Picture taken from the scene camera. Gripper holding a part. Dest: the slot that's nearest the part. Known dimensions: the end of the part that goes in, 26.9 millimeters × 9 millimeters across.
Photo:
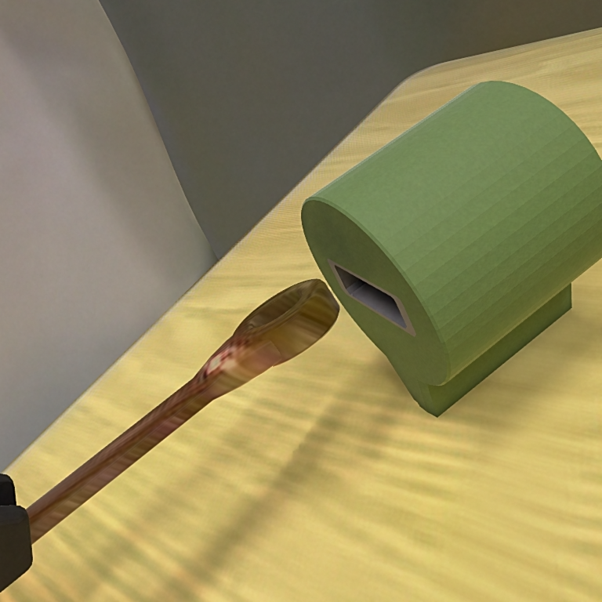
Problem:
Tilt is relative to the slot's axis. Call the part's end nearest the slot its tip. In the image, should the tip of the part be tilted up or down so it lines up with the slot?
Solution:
down
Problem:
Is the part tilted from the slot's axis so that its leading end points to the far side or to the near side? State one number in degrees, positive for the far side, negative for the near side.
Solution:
5
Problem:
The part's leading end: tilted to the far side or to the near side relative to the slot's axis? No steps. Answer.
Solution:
Far side
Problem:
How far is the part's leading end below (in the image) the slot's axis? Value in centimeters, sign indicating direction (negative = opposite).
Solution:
-0.7
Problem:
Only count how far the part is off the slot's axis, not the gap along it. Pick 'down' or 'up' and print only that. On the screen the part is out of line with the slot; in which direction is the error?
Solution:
up
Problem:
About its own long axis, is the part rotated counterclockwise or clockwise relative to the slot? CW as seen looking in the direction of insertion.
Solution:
Counterclockwise
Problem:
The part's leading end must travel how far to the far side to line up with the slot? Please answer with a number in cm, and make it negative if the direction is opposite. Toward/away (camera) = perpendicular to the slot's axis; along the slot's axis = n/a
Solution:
-0.5
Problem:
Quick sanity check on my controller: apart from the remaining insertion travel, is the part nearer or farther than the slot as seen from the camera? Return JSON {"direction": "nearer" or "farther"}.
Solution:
{"direction": "farther"}
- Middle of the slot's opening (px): (368, 295)
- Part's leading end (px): (326, 291)
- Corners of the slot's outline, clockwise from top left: (333, 263), (393, 297), (408, 330), (347, 293)
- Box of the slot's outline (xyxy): [333, 263, 408, 330]
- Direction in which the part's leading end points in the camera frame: [0.75, -0.59, 0.29]
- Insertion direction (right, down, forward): [0.79, -0.58, 0.19]
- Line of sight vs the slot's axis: 73 deg
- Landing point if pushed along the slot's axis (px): (347, 275)
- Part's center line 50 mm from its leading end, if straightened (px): (160, 412)
